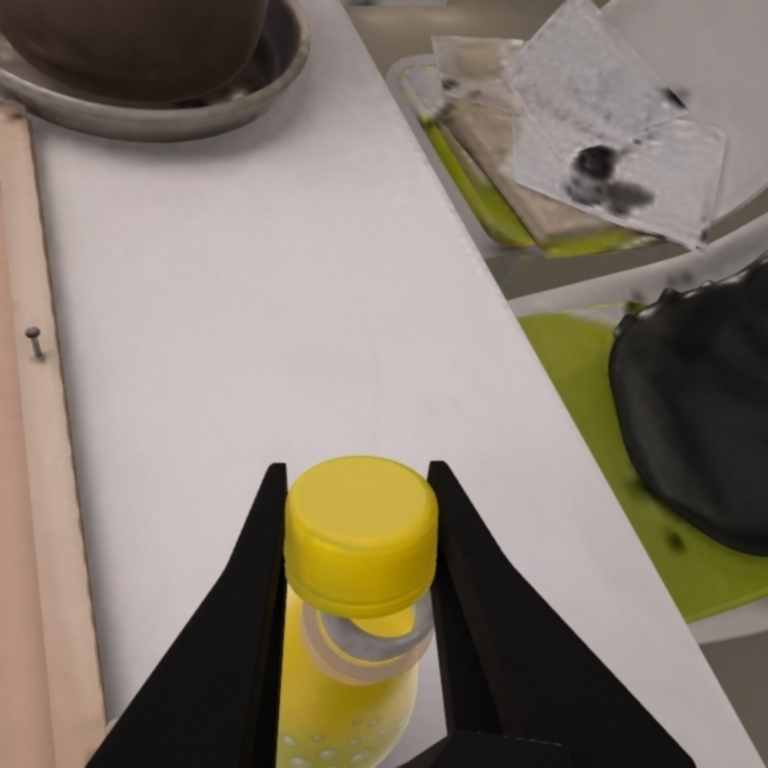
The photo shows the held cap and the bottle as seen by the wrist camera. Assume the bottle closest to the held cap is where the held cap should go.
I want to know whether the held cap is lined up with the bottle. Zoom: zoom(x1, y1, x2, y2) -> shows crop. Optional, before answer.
zoom(160, 390, 490, 720)
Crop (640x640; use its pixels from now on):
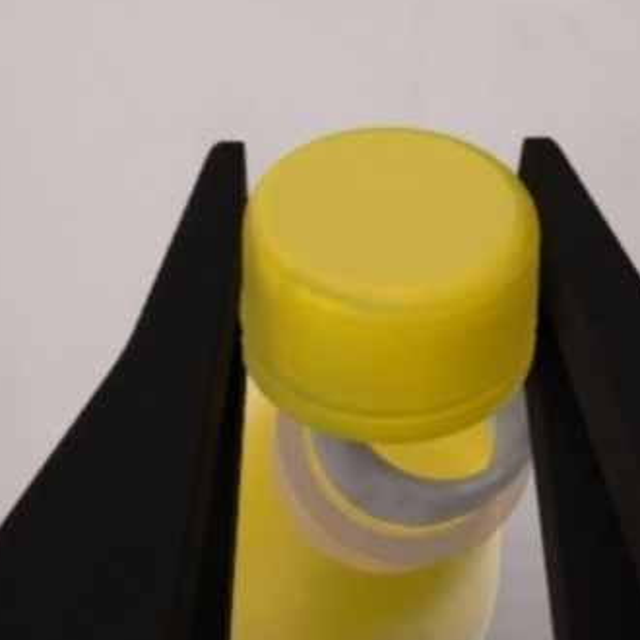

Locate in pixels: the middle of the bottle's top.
[437, 382]

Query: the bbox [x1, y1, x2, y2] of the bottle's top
[327, 276, 543, 498]

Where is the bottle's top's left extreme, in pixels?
[326, 373]

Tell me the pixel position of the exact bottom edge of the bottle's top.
[437, 499]

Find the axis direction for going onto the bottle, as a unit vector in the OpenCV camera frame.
[-0.23, 0.55, 0.80]

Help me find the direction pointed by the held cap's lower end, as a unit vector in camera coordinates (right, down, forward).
[-0.05, 0.87, 0.48]

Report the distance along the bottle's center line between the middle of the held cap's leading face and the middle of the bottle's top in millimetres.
11.9 mm

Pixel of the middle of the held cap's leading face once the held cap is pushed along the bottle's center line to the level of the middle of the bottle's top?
[365, 374]

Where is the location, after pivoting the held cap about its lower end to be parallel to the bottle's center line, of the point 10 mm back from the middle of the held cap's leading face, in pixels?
[408, 302]

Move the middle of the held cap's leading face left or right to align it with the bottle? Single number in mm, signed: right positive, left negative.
8.4

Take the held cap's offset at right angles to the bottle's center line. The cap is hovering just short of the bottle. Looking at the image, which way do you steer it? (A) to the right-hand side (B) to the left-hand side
A

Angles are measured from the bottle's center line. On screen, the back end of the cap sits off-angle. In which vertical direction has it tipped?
Up

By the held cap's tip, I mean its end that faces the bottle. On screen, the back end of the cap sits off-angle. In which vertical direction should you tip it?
Down

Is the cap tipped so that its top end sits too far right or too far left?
left

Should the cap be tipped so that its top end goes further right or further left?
right

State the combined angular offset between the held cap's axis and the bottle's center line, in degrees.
28.3
